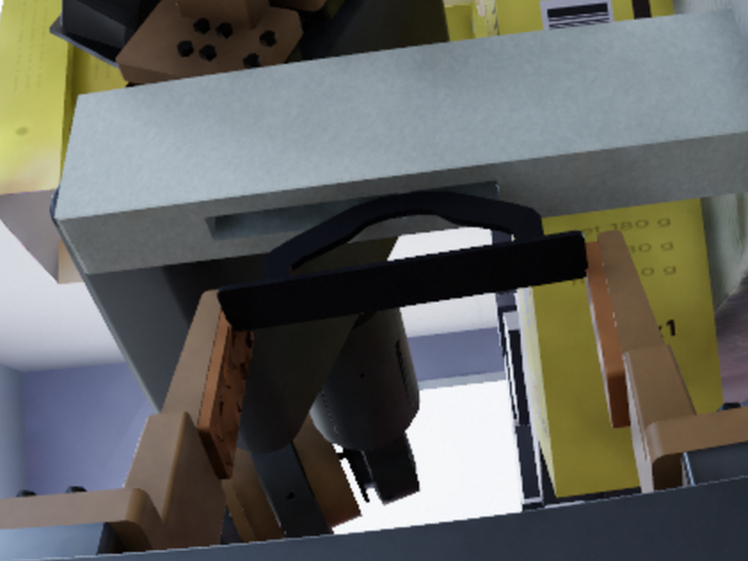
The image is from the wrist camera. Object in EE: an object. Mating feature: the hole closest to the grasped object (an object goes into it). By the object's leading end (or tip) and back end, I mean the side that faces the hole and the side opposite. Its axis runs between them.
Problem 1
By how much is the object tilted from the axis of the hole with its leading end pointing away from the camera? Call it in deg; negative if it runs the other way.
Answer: 11.8

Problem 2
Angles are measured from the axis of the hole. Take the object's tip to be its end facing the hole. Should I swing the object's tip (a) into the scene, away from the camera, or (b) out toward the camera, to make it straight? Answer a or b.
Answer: b

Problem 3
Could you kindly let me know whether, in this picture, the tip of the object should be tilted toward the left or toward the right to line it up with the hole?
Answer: The tip should be tilted toward the left.

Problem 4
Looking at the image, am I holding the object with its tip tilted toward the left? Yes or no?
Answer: No

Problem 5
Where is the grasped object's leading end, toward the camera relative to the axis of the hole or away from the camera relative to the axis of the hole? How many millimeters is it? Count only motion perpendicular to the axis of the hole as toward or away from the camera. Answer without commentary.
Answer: toward, 4.9 mm

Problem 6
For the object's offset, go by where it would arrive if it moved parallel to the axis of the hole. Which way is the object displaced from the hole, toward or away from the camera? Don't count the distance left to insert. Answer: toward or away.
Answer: toward

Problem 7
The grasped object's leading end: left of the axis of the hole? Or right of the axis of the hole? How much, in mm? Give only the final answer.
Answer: right, 9.3 mm

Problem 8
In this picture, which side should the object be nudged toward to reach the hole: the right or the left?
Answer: It should be nudged toward the left.

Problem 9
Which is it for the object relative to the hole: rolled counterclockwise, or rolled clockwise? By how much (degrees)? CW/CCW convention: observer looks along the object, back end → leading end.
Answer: counterclockwise, 3.4°

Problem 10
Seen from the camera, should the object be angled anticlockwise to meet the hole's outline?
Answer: No

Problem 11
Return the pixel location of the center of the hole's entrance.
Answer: (351, 211)

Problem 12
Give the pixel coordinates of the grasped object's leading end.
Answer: (400, 197)

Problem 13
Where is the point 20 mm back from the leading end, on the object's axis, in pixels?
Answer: (401, 267)

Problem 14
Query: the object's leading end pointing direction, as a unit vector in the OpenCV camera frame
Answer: [-0.04, -0.61, 0.79]

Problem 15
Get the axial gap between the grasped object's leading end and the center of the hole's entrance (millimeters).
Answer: 1.2 mm

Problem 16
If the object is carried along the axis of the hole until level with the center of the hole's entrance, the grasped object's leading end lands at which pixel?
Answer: (400, 192)
